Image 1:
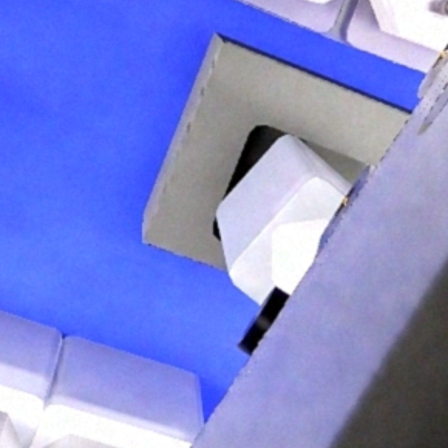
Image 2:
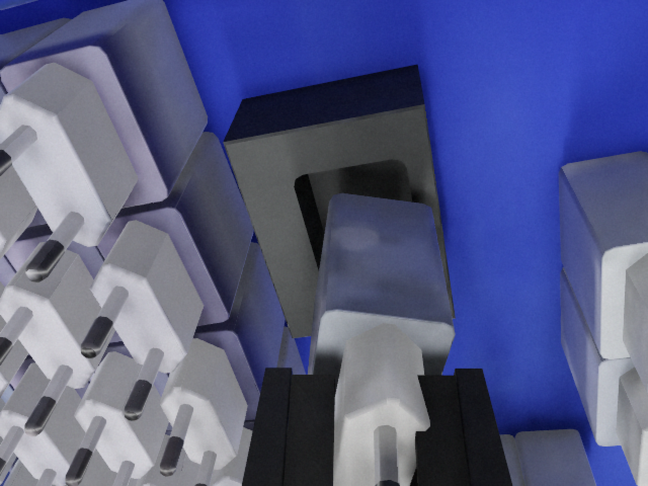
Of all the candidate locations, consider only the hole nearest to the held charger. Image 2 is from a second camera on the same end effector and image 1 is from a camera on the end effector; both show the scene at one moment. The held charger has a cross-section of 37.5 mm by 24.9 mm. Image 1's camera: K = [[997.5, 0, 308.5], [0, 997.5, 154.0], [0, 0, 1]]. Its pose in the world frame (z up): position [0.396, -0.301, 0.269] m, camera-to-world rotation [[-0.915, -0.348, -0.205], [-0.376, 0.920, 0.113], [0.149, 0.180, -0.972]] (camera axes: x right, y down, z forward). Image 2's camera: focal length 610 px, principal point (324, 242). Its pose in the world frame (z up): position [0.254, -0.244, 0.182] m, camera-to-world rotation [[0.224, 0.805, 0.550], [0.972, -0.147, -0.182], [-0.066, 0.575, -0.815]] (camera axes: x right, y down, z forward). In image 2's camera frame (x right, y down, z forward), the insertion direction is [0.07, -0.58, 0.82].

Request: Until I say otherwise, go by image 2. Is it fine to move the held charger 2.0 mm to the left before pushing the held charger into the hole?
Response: Not yet. Turn the held charger 20° anticlockwise, as seen from its back end. Then make that move, and slide it straight in.

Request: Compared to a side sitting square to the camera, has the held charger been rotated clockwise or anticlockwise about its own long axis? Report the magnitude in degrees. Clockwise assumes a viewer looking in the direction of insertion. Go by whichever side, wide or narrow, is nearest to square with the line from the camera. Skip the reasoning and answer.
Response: 11° clockwise

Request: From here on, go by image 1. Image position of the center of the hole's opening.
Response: (314, 209)

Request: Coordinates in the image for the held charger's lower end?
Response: (311, 224)

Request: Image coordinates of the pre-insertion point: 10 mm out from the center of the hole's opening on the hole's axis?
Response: (321, 220)

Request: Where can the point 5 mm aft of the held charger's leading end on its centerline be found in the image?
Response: (315, 231)

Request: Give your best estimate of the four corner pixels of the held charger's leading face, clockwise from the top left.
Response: (286, 128), (409, 235), (335, 317), (210, 213)

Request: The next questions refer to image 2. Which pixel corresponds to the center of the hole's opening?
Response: (362, 235)

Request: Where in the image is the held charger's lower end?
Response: (370, 260)

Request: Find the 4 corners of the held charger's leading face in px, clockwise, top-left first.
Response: (330, 189), (435, 203), (404, 320), (313, 309)

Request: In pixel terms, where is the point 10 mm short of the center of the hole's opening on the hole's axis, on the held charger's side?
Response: (362, 257)

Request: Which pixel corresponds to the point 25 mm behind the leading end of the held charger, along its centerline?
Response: (371, 327)

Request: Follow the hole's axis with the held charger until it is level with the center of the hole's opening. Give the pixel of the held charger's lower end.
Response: (370, 238)

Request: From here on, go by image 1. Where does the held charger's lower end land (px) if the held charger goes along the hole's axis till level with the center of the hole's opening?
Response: (305, 214)
